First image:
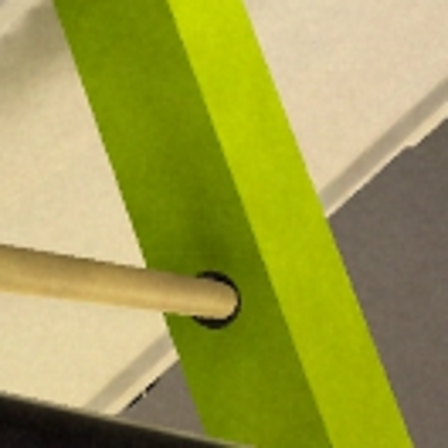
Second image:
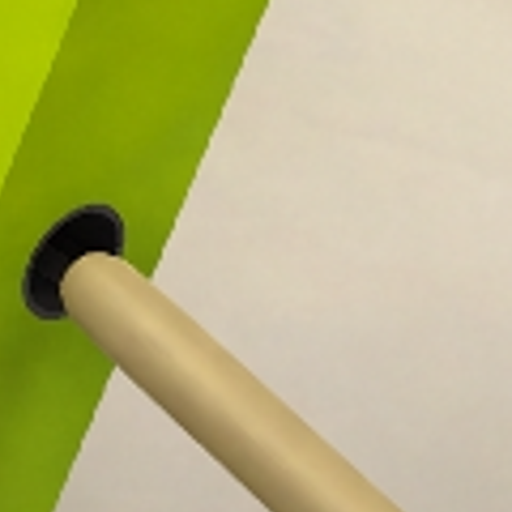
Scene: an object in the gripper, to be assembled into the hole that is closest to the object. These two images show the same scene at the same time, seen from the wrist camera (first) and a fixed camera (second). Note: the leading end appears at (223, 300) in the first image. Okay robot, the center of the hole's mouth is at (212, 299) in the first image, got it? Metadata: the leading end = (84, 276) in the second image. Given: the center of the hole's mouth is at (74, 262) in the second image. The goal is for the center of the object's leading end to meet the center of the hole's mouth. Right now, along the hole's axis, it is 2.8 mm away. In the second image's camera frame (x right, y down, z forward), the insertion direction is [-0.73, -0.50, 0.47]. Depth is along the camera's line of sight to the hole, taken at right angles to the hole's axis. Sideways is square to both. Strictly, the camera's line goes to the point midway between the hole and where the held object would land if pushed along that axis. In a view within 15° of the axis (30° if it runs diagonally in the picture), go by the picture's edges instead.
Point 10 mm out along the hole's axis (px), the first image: (185, 303)
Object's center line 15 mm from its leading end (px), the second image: (261, 441)
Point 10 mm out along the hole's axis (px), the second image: (197, 353)
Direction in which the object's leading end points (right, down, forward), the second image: [-0.68, -0.59, 0.44]
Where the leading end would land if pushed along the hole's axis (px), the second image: (49, 251)
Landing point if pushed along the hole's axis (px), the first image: (231, 299)
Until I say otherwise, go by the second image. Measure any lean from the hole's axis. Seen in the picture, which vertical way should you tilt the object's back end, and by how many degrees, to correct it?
Up, 6°
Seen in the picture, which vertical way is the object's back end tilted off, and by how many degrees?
Down, 6°
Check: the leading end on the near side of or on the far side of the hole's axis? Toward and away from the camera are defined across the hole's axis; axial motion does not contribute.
Near side
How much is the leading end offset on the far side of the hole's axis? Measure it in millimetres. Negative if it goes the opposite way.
-2
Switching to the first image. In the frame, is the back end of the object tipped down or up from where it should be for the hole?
up
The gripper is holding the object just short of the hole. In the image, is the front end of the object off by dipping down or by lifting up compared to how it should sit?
down
